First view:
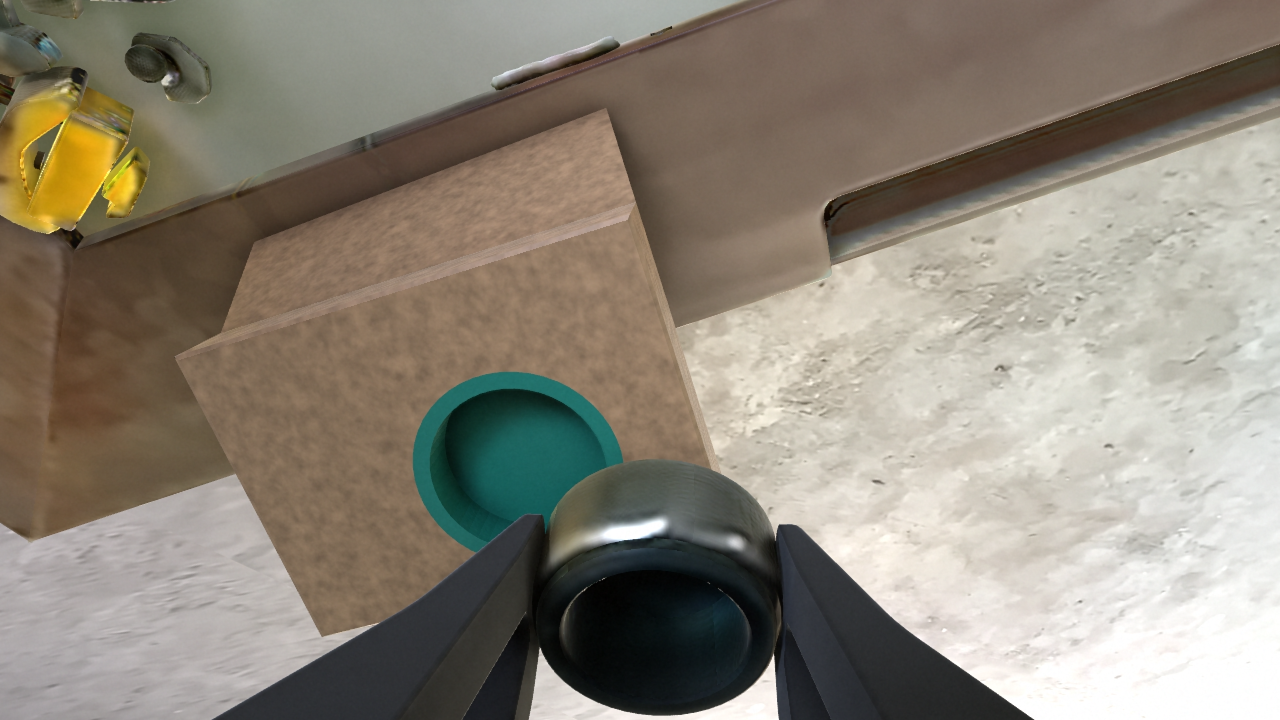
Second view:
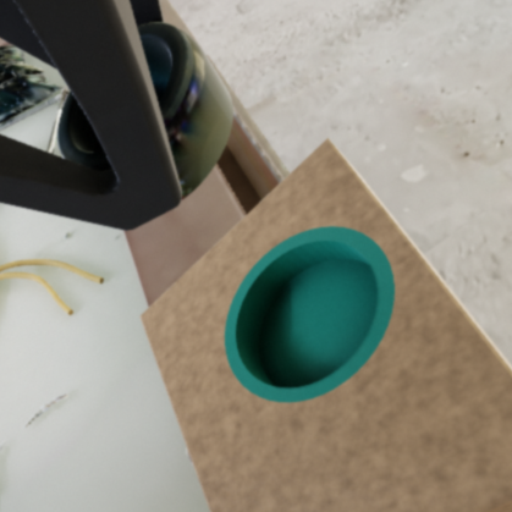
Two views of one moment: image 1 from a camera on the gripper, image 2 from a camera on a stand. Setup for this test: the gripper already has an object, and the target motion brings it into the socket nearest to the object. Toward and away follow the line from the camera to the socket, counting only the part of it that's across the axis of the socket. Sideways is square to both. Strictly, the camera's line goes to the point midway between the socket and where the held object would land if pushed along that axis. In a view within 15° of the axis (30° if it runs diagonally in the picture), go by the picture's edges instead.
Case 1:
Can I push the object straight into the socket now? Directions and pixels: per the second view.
No. Tilt the object's tail end 8.6° down in the image and 6.0° away from the camera, pivoting on its leading end. Move the object 11 mm down in the image and 30 mm towards the camera. Then guide it straight in.
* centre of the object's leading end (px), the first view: (659, 547)
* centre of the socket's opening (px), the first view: (518, 472)
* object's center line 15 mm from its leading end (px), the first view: (656, 624)
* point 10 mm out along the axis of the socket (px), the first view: (507, 495)
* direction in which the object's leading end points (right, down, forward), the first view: [0.06, -0.49, 0.87]
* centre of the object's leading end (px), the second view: (162, 149)
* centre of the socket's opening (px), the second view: (299, 313)
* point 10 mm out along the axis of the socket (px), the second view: (277, 299)
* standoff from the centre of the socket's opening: 39 mm
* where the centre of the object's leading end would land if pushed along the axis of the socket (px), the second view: (258, 226)
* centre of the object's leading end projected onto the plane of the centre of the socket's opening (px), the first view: (666, 441)
